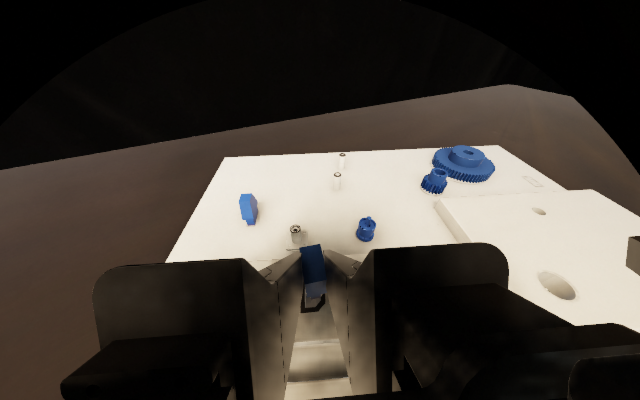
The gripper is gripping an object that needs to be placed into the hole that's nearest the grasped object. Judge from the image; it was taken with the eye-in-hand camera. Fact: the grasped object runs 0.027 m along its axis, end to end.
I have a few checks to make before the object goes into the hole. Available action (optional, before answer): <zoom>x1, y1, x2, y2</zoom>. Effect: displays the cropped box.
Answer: <zoom>260, 250, 360, 350</zoom>
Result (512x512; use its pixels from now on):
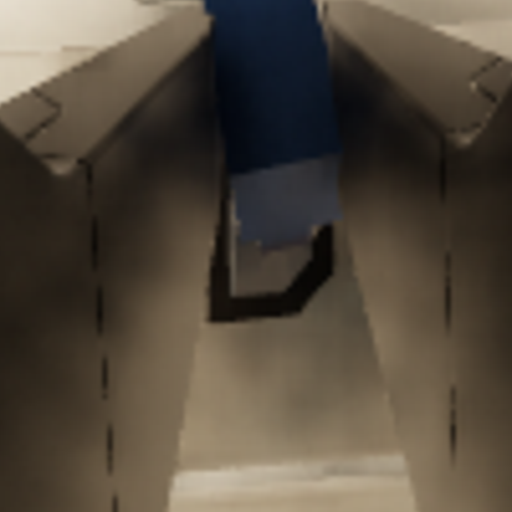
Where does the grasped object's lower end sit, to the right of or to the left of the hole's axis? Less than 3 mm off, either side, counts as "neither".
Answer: neither
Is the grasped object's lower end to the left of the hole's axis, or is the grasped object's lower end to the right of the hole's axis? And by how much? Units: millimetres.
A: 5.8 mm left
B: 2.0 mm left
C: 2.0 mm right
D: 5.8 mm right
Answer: C
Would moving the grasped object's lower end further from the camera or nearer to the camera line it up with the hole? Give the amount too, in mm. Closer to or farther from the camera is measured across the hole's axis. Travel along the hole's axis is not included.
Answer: nearer, 1.5 mm
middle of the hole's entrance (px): [268, 211]
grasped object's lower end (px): [281, 175]
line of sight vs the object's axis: 23 degrees
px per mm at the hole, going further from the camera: 8.4
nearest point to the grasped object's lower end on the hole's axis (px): [266, 191]
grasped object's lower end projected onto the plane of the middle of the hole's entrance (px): [283, 196]
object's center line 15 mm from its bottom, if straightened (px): [277, 120]
